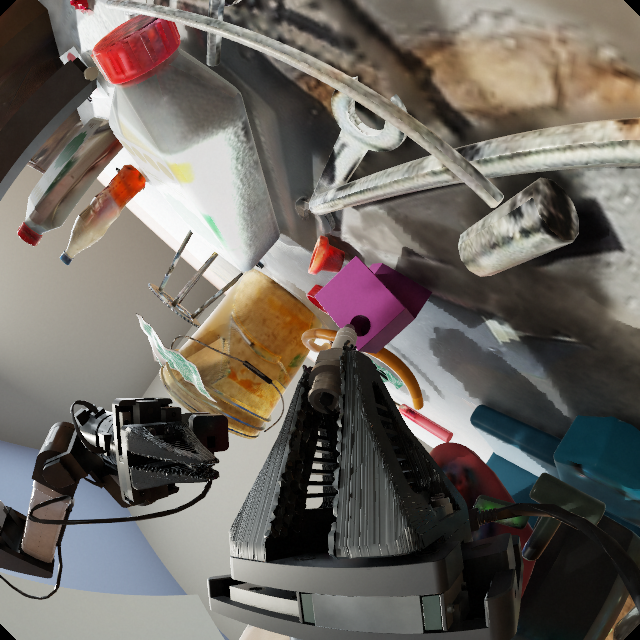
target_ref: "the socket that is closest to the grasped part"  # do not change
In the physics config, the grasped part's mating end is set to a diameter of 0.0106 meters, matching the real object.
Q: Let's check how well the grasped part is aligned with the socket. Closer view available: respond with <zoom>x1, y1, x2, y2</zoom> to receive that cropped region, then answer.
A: <zoom>290, 270, 400, 380</zoom>
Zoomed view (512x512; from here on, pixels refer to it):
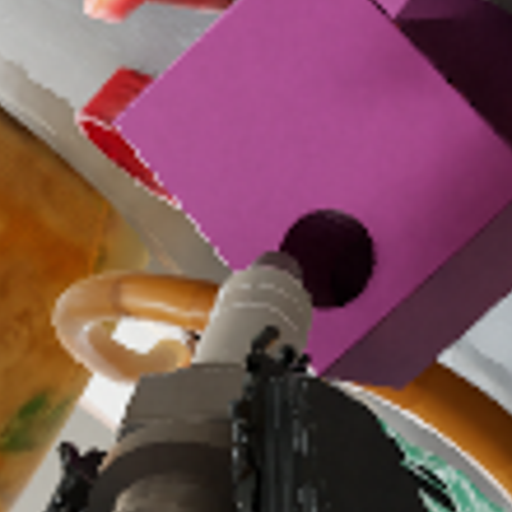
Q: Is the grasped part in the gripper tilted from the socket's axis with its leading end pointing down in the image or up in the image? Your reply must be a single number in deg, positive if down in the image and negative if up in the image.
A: -29
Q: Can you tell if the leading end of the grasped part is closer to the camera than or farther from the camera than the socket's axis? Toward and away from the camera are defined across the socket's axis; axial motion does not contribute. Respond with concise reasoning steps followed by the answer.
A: Leading end at [276, 271], socket at [325, 259]
Gap along the axis ≈ 10.7 mm
Pushed straight in, it lands at [305, 281]
Its miss has a component of 10.7 px farther from the camera
Scale that way ≈ 7.98 px/mm
Offset = 10.7 / 7.98 = 1.3 mm
Answer: farther
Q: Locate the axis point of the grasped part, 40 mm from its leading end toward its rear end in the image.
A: [208, 485]
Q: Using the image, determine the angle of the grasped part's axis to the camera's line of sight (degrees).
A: 29 degrees
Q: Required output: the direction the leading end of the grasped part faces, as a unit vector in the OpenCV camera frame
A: [0.23, -0.45, 0.86]
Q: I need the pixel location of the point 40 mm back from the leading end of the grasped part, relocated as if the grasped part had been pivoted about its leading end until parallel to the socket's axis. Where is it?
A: [126, 219]
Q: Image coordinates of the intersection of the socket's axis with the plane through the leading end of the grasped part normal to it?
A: [298, 247]
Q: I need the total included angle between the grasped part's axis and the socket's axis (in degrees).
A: 36 degrees
